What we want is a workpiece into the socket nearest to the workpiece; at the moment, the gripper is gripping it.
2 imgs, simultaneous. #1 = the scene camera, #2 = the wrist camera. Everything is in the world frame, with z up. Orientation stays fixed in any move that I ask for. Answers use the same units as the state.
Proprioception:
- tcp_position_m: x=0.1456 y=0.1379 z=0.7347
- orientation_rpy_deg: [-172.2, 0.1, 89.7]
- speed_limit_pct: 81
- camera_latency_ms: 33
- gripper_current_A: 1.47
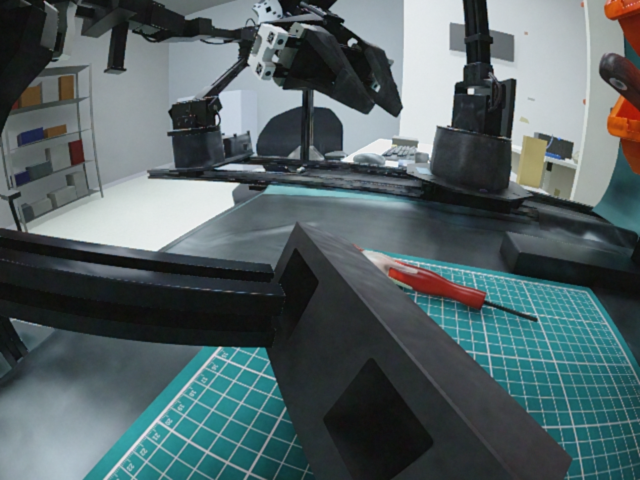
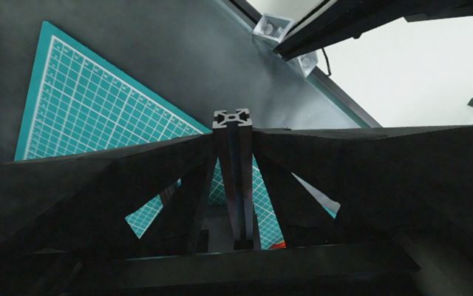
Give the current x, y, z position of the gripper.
x=0.1456 y=0.1379 z=0.7347
